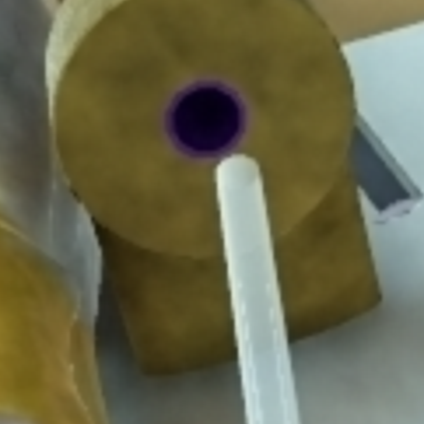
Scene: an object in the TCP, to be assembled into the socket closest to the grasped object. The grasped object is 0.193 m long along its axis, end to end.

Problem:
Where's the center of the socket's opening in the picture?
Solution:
[206, 120]
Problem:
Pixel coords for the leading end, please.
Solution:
[237, 172]
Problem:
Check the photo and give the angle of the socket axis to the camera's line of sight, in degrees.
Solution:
21°
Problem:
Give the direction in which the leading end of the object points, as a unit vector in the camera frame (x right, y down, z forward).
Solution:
[-0.13, -0.59, 0.79]
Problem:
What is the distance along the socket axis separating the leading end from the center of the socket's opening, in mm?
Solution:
11.0 mm
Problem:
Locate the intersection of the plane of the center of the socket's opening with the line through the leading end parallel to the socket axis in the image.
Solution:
[227, 143]
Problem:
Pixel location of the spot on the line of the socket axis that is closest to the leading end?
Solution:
[215, 147]
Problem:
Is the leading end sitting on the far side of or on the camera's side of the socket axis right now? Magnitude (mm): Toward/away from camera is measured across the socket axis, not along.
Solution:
Far side, 4.4 mm
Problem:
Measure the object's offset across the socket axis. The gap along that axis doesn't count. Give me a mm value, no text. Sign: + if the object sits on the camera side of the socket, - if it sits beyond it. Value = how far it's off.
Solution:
-4.4
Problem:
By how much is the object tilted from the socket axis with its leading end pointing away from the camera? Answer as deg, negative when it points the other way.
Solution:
-17
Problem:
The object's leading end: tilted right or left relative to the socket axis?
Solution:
Right
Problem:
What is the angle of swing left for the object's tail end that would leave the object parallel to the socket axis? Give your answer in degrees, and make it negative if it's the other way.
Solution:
-7
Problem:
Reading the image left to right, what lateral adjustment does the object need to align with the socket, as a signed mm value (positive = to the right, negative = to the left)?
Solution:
-1.7 mm
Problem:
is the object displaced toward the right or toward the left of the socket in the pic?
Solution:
toward the right
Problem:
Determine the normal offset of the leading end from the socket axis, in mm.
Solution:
4.7 mm
